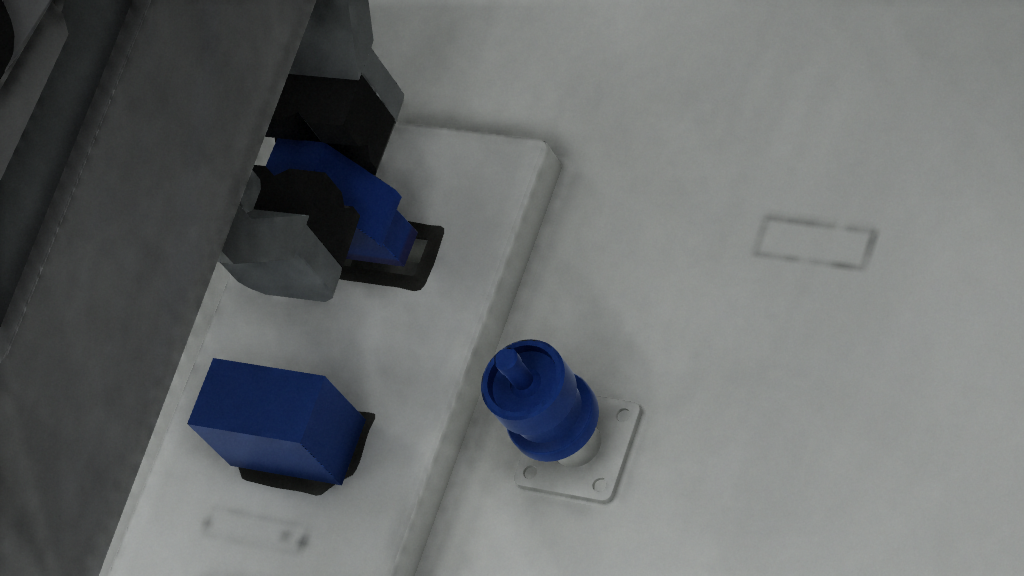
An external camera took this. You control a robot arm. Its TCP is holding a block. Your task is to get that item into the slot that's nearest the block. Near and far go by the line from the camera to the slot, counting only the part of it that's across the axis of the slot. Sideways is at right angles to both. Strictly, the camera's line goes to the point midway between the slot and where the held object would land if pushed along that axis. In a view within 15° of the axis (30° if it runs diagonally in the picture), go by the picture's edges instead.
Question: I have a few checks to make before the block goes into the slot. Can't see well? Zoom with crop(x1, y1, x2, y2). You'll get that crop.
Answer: crop(230, 80, 440, 290)
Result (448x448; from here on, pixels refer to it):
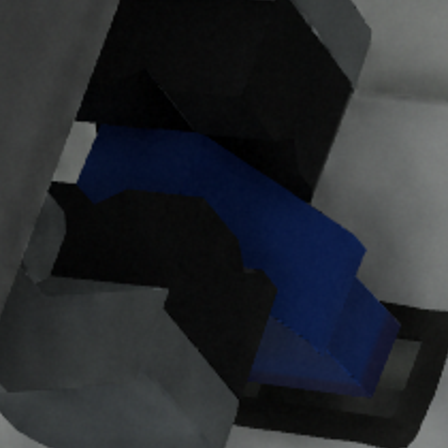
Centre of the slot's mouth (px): (302, 362)
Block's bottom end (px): (290, 348)
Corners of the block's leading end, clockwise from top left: (210, 299), (401, 324), (371, 398), (180, 372)
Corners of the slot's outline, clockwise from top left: (214, 306), (425, 336), (393, 420), (182, 387)
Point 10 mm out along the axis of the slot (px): (253, 301)
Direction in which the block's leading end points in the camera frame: [0.42, 0.47, 0.78]
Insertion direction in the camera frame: [0.34, 0.46, 0.82]
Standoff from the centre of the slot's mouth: 3.1 mm
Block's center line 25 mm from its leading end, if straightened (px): (161, 189)
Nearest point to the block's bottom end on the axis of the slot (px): (287, 343)
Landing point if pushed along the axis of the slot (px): (305, 367)

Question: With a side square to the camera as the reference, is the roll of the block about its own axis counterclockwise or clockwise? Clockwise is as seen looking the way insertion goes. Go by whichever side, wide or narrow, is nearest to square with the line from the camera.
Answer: Counterclockwise

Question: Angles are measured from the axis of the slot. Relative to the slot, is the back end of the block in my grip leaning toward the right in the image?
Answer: No

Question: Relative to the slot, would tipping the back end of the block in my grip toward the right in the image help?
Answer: Yes

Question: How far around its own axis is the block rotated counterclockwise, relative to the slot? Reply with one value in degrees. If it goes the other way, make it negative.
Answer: -1

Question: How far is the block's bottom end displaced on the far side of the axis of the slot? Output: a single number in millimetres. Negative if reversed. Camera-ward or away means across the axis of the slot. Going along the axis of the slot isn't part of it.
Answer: -0.5

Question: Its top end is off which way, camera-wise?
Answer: Away from the camera.
